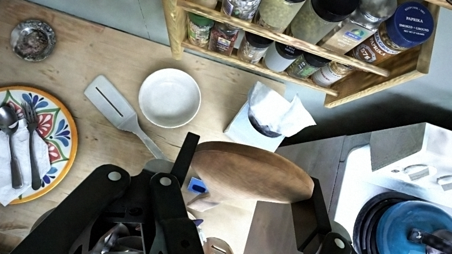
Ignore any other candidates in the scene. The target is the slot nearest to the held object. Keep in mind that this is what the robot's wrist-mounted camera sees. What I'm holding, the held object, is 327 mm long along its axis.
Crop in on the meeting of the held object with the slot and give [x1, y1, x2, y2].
[130, 150, 230, 250]
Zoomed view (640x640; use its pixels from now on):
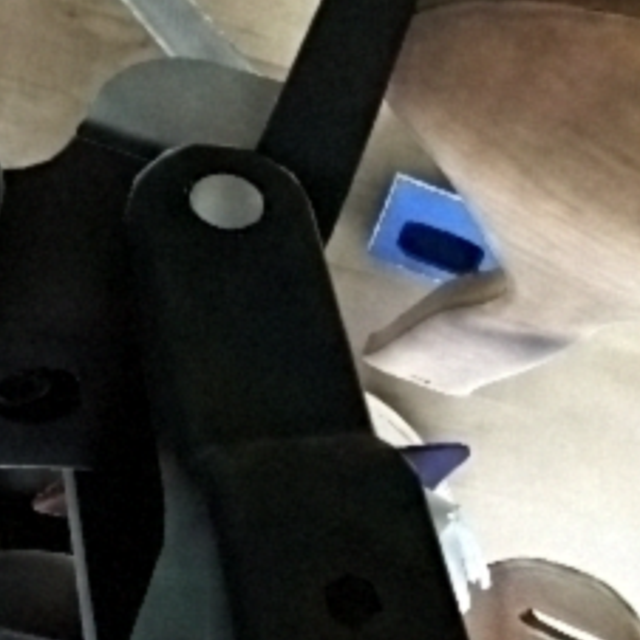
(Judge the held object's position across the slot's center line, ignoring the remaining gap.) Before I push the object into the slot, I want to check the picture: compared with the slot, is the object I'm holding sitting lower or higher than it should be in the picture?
lower
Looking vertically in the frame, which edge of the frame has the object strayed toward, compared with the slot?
The bottom edge
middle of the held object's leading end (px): [415, 365]
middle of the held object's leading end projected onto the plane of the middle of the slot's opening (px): [400, 266]
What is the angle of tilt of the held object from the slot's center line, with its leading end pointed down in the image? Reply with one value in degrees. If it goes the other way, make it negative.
12
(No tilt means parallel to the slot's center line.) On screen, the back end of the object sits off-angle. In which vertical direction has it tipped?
Up
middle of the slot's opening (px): [440, 249]
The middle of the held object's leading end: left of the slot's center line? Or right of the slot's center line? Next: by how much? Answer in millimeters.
14.4 mm left
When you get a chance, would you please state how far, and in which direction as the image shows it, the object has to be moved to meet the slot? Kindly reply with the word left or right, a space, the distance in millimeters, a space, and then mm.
right 14.4 mm
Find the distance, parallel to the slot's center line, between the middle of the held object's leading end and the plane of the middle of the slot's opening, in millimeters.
Can't tell exactly from nearly end-on: probably 198 to 265 mm. A side view would settle it.
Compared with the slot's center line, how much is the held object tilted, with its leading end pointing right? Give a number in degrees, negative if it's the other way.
-5
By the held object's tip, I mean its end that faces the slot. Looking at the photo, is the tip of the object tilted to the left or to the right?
To the left.
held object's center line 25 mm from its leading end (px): [427, 358]
